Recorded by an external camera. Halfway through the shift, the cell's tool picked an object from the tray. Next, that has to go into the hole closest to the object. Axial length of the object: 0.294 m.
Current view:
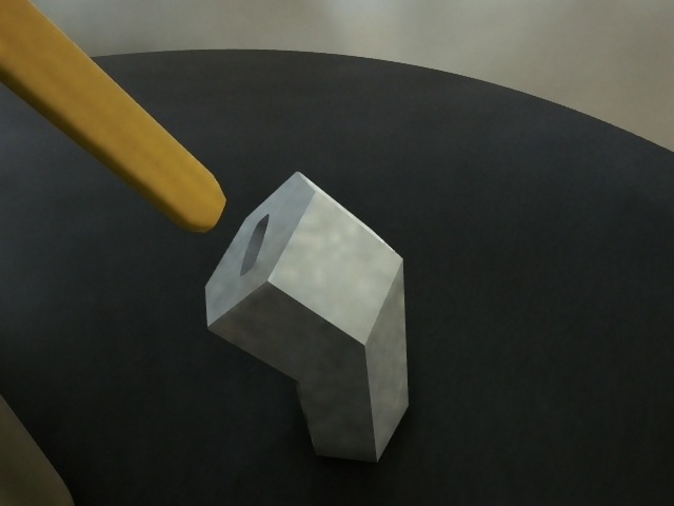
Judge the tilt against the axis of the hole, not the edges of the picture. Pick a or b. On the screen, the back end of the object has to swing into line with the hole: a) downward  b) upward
a

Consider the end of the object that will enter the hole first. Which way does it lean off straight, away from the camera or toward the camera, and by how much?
Away from the camera, 6°

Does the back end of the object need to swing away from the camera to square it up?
Yes
